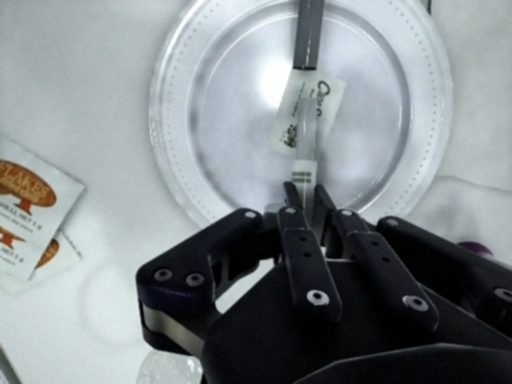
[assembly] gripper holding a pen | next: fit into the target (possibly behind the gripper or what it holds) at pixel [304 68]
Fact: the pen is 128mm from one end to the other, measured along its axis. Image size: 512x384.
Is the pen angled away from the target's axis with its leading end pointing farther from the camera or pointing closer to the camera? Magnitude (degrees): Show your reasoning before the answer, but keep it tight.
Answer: If it were straight, the pen would be seen about 87° from end-on
It's seen about 72° from end-on
Its back end leans 87 - 72 = 15° closer to the camera, so its leading end points farther from the camera
So: Farther, 15 deg
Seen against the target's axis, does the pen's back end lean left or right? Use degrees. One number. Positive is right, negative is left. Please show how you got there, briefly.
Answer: Leading end at [307, 100]
50 mm back along its center line: [303, 184]
If it were straight, that would be at [298, 182]
The difference has a component of 4.8 px right
At about 1.64 px/mm, that's 4.8 / 1.64 = 2.9 mm
Its back end leans asin(2.9 / 50) = 3° that way, so its leading end points left
So: 3
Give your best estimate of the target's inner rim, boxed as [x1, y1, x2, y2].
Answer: [292, 66, 316, 70]
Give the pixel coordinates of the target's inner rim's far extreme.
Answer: [304, 70]
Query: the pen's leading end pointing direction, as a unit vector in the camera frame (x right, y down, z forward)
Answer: [0.05, -1.00, -0.02]
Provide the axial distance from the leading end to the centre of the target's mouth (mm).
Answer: 17.7 mm
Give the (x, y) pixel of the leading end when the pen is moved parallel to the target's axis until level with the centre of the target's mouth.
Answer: [311, 67]
